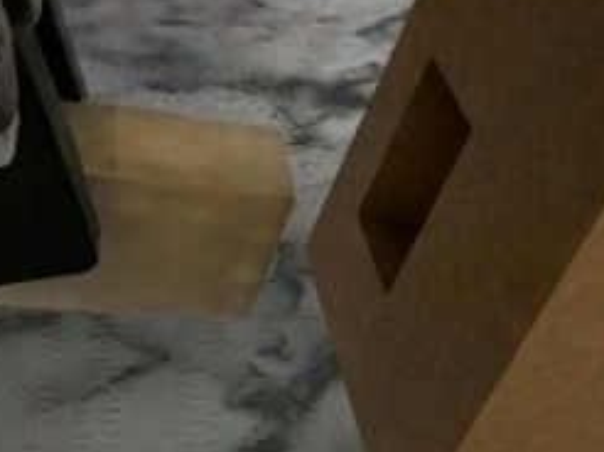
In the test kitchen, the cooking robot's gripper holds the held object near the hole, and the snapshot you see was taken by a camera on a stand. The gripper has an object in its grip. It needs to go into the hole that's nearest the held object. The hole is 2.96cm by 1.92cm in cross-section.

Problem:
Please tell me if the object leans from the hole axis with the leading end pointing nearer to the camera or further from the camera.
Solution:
Nearer

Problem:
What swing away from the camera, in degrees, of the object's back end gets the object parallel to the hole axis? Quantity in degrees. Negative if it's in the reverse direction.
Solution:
-4

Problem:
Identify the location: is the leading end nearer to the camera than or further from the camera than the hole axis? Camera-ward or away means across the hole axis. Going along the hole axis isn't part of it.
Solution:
Further

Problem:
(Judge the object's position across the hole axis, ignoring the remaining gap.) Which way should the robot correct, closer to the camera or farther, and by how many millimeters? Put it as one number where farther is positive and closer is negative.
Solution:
-12.2 mm

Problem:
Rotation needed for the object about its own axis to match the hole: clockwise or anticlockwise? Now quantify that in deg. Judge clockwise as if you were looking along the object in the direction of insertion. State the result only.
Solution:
Anticlockwise, 7 deg

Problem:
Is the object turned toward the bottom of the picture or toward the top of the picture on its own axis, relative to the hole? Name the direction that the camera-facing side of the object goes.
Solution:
Down

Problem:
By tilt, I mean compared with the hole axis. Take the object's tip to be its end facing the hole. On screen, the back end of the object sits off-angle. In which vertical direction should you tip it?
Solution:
Up

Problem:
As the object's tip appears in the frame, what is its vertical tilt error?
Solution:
Tip tilted up

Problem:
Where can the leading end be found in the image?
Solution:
[266, 226]

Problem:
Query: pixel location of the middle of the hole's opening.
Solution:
[409, 175]

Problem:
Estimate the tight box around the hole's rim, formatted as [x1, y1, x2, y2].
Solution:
[356, 54, 472, 296]

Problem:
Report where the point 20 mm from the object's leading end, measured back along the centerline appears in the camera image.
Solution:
[117, 210]

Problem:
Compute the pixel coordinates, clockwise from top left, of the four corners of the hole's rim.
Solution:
[431, 54], [472, 129], [386, 296], [356, 214]

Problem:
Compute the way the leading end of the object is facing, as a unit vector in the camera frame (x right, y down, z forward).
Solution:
[0.85, 0.11, 0.52]

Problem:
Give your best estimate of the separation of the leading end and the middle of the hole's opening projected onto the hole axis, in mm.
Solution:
15.0 mm

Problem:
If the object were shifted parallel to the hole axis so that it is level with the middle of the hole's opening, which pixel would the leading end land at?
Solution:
[362, 240]
